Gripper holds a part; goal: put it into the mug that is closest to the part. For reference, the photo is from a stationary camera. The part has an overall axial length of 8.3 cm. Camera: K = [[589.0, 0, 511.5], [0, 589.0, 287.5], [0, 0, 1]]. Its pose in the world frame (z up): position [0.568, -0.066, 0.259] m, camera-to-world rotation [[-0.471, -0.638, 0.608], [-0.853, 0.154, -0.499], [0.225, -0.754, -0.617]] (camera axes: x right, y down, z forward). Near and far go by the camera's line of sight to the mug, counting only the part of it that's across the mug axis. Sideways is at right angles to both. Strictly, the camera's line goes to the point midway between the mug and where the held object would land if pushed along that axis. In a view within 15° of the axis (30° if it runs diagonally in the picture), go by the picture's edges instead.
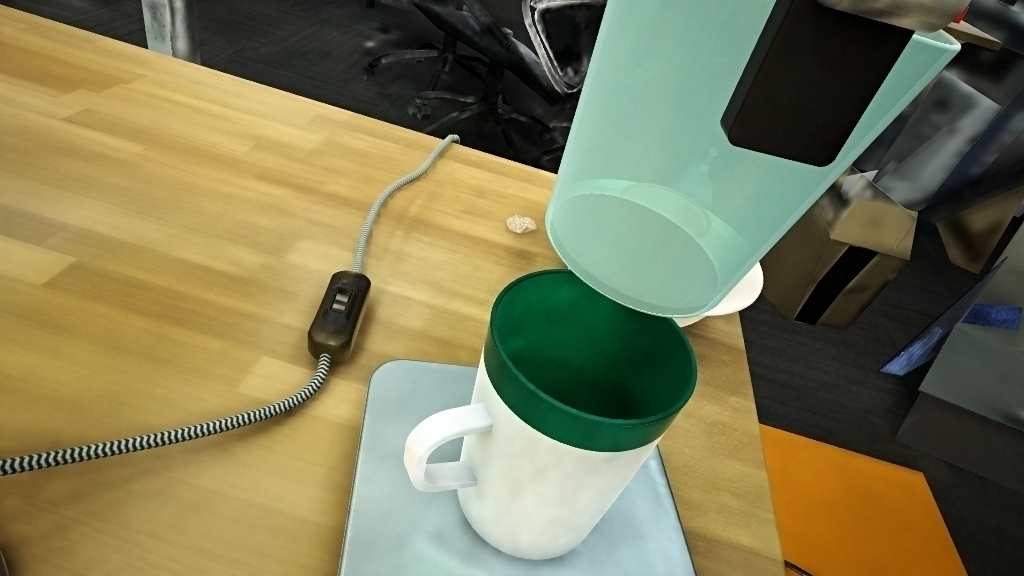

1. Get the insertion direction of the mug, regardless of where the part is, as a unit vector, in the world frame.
[0.00, 0.00, -1.00]
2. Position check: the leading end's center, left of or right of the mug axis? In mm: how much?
Right, 0.2 mm
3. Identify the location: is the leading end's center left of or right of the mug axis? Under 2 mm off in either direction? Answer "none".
none
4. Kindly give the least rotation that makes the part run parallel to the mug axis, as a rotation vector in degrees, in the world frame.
[-4, 3, 0]
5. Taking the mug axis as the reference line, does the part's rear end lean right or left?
Right
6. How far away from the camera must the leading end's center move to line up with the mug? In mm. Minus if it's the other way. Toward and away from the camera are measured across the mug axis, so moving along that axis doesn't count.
+0.6
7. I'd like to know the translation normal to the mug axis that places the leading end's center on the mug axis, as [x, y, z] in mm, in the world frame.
[0.6, -0.4, 0.0]
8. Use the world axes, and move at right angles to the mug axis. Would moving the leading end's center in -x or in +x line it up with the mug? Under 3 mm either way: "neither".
neither
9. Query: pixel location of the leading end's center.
(633, 252)
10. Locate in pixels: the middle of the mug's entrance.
(595, 335)
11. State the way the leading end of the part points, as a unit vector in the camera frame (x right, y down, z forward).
[-0.30, 0.73, 0.62]
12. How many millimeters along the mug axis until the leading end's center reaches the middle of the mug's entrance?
37.3 mm
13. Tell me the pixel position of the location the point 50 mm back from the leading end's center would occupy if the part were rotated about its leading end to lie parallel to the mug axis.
(701, 97)
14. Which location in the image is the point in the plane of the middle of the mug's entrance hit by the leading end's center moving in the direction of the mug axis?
(595, 337)
